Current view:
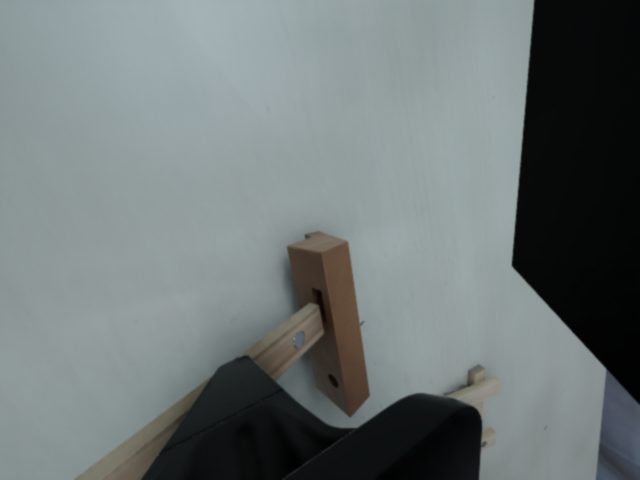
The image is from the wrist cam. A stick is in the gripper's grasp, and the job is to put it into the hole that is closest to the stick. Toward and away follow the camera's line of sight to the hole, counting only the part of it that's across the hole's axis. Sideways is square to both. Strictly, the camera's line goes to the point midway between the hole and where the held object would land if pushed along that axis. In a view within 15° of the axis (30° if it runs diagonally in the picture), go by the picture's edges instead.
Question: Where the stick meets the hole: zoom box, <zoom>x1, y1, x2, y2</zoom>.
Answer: <zoom>230, 260, 360, 390</zoom>
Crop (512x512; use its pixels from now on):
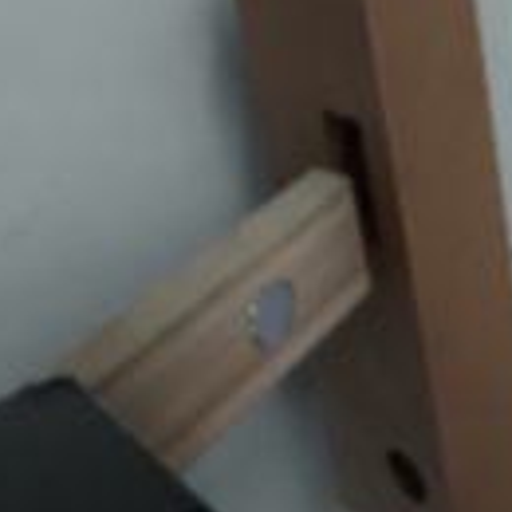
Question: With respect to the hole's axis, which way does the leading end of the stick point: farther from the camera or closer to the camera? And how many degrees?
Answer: Farther, 9.1°
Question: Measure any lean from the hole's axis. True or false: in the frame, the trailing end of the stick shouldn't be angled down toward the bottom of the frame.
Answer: True
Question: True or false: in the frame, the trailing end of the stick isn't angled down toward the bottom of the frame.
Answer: False
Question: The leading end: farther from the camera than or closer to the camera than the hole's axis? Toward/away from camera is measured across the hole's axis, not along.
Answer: Farther
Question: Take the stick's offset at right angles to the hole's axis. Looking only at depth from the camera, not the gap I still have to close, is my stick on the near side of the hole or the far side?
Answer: It's on the far side.
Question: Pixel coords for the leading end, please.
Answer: [343, 228]
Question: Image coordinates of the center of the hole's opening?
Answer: [351, 177]
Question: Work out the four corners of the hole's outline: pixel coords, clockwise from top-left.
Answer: [320, 107], [359, 122], [382, 249], [343, 228]
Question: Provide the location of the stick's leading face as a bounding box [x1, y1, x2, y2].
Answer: [313, 167, 373, 290]
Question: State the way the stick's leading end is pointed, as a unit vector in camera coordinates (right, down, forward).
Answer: [0.61, -0.28, 0.74]
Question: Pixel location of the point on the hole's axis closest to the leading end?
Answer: [342, 182]
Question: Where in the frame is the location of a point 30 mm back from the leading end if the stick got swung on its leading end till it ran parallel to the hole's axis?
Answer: [153, 351]
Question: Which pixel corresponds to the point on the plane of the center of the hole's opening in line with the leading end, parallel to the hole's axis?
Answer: [351, 223]
